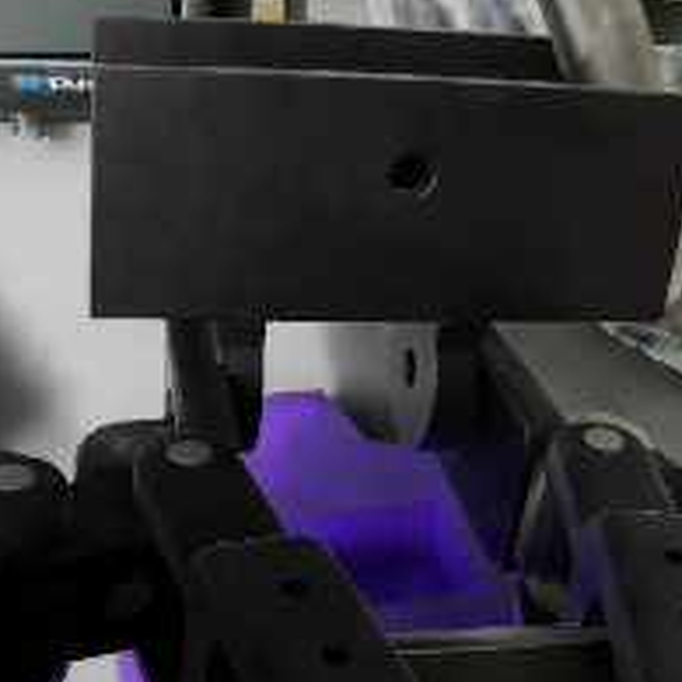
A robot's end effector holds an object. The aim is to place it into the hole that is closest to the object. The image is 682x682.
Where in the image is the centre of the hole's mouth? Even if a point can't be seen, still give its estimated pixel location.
[341, 558]
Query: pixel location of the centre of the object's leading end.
[322, 440]
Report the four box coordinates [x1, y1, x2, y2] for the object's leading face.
[197, 419, 450, 462]
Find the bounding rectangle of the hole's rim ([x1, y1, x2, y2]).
[213, 497, 481, 626]
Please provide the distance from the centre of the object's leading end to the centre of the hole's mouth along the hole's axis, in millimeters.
21 mm
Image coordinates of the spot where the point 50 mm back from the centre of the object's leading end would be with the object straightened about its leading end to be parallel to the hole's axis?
[298, 105]
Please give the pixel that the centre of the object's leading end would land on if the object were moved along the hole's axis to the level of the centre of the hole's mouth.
[328, 557]
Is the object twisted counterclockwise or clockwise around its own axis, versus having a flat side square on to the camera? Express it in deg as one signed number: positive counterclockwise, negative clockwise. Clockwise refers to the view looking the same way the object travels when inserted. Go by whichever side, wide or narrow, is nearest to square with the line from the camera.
14.2
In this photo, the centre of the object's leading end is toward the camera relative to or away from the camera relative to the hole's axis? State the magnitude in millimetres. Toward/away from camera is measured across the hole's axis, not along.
0 mm
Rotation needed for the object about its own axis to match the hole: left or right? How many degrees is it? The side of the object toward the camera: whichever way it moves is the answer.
0.0 degrees
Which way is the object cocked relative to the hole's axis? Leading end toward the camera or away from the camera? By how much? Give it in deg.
away, 1.3 degrees
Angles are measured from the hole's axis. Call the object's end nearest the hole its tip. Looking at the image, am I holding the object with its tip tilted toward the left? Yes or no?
Yes
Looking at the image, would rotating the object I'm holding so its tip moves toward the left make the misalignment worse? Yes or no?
Yes
